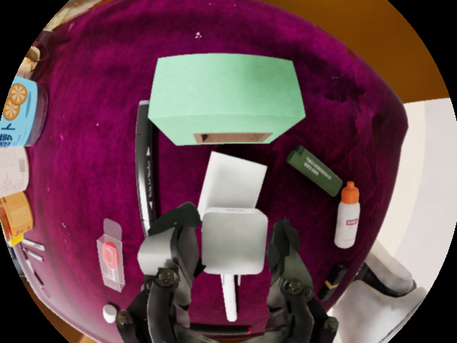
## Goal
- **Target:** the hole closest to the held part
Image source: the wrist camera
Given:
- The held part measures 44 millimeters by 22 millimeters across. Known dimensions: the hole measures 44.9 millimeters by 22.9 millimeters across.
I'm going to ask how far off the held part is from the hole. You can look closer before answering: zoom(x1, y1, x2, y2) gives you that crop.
zoom(130, 60, 340, 270)
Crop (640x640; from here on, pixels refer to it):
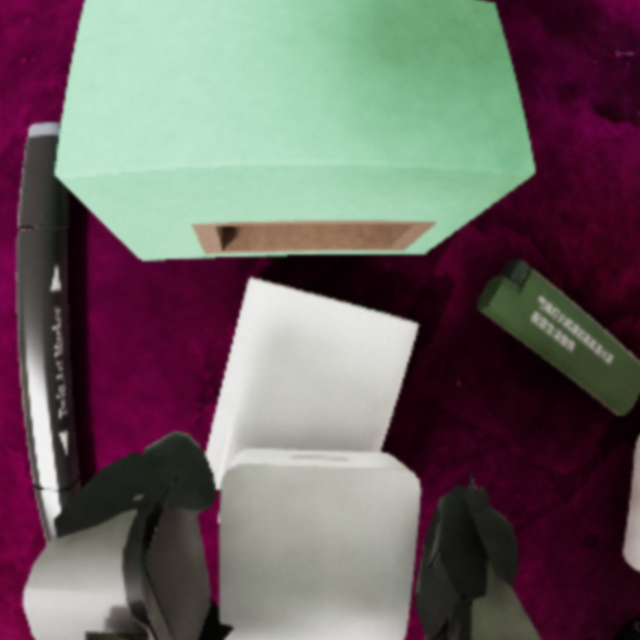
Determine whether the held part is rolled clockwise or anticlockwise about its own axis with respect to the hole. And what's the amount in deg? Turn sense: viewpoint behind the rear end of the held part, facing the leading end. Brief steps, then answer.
Across its leading end, its midline runs from (234, 454) to (404, 459)
Matched to the hole, that would run from (234, 455) to (402, 458)
So it's rolled about 4° anticlockwise
=> anticlockwise, 4°
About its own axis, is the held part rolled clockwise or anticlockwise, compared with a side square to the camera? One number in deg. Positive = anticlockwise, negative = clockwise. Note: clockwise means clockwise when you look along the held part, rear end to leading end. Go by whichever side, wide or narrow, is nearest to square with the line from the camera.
-4
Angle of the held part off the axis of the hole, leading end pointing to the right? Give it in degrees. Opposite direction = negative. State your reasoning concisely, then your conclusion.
Leading end at (320, 457)
30 mm back along its center line: (314, 574)
If it were straight, that would be at (324, 574)
The difference has a component of 9.7 px to the left
At about 4.07 px/mm, that's 9.7 / 4.07 = 2.4 mm
Its rear end leans asin(2.4 / 30) = 5° that way, so its leading end points to the right
=> 5
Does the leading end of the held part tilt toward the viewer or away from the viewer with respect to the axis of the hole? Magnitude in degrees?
0°
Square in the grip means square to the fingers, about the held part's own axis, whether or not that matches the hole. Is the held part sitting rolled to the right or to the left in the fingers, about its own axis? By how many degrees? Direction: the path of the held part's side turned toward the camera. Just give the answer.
right, 2°
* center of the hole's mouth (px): (311, 237)
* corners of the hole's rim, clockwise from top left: (215, 226), (413, 224), (388, 248), (222, 251)
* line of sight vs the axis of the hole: 75°
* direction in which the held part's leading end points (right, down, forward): [0.04, -1.00, 0.07]
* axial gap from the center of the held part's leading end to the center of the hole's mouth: 53.0 mm
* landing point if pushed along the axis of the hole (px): (311, 235)
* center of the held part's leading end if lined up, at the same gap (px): (320, 456)
